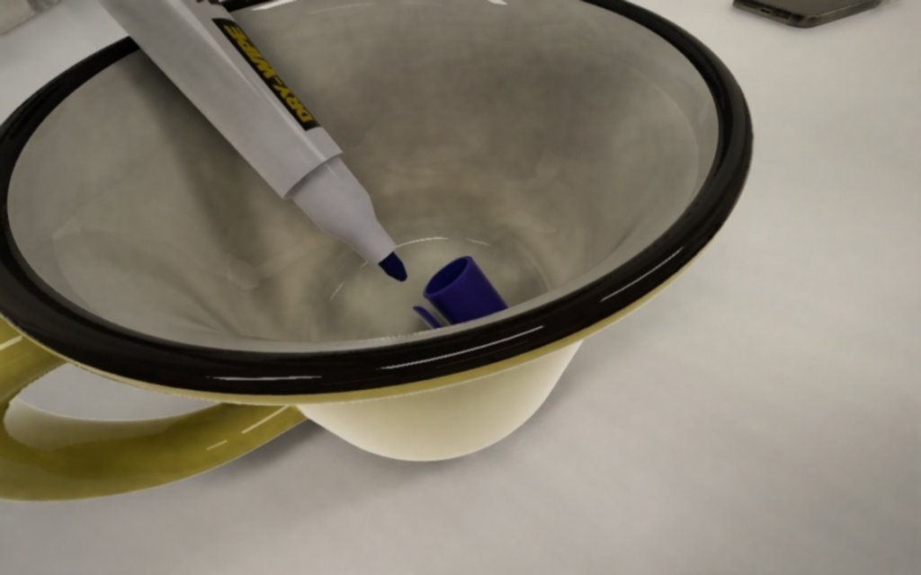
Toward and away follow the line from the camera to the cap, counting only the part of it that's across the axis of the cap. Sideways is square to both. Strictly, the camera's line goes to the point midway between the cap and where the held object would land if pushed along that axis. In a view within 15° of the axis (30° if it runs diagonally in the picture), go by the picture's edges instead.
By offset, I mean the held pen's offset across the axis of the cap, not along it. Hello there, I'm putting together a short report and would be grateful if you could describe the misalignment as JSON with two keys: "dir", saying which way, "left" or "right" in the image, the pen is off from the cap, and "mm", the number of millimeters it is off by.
{"dir": "left", "mm": 8.3}
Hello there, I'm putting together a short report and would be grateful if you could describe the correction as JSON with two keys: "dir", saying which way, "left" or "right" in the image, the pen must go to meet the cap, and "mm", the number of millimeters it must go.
{"dir": "right", "mm": 8.3}
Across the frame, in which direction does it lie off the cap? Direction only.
left
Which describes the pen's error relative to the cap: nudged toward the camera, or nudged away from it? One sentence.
It's nudged toward the camera.
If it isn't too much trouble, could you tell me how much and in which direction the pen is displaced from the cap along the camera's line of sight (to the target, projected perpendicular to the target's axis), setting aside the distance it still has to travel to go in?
3.3 mm toward the camera
